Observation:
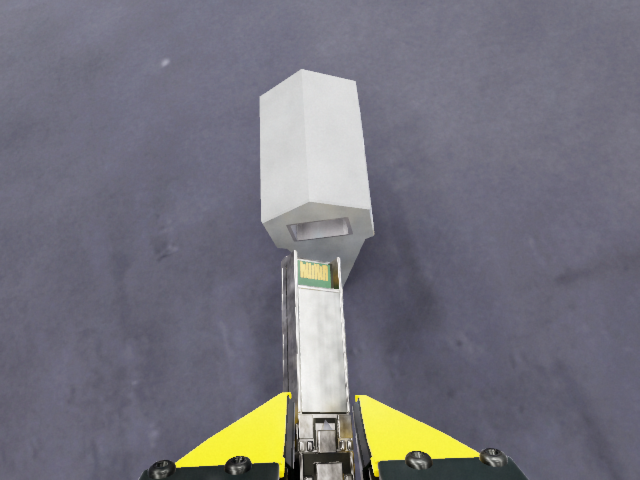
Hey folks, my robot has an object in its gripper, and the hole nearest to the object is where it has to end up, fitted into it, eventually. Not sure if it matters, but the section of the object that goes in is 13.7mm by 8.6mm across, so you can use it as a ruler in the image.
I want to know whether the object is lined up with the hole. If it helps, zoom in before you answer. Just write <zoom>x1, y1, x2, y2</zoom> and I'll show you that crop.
<zoom>190, 170, 500, 480</zoom>
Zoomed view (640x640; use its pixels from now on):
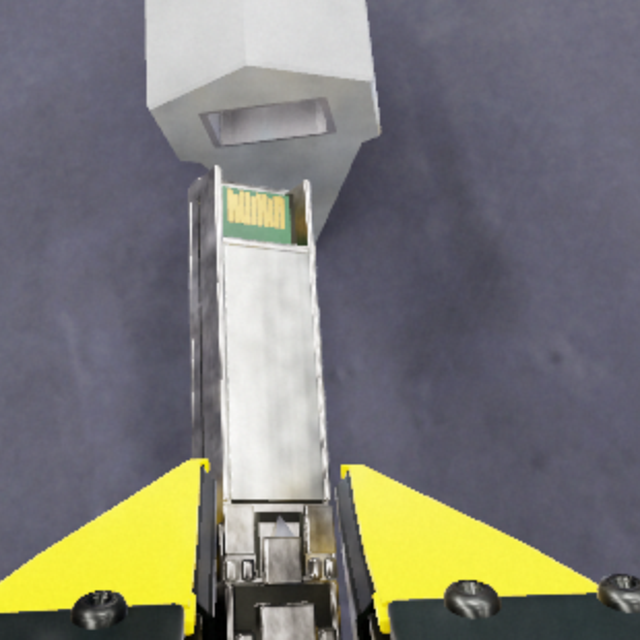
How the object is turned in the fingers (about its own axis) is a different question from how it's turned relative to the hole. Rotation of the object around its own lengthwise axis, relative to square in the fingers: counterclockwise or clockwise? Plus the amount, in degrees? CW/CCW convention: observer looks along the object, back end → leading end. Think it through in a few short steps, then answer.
Across its leading end, its midline runs from (199, 171) to (296, 186)
Square in the fingers, that would run from (195, 181) to (302, 177)
So it's rolled about 27° clockwise
Answer: 27 degrees clockwise
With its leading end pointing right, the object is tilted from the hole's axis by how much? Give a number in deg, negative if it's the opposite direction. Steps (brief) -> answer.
Leading end at (249, 179)
50 mm back along its center line: (266, 607)
If it were straight, that would be at (273, 607)
The difference has a component of 7.0 px left
At about 9.3 px/mm, that's 7.0 / 9.3 = 0.8 mm
Its back end leans asin(0.8 / 50) = 1° that way, so its leading end points right
Answer: 1
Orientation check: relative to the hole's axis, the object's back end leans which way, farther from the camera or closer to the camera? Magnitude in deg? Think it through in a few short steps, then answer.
If it were straight, the object would be seen about 67° from end-on
It's seen about 67° from end-on
Its back end leans 67 - 67 = 0°
Answer: 0 degrees
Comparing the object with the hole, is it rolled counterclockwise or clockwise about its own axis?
Clockwise
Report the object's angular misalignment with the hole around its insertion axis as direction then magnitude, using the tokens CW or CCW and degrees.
CW 37
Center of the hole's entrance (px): (268, 123)
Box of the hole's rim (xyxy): [205, 99, 329, 145]
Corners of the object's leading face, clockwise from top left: (186, 183), (213, 158), (312, 174), (281, 198)
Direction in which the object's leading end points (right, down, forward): [-0.04, -0.91, 0.42]
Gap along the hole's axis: 8.1 mm
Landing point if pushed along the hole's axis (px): (245, 122)
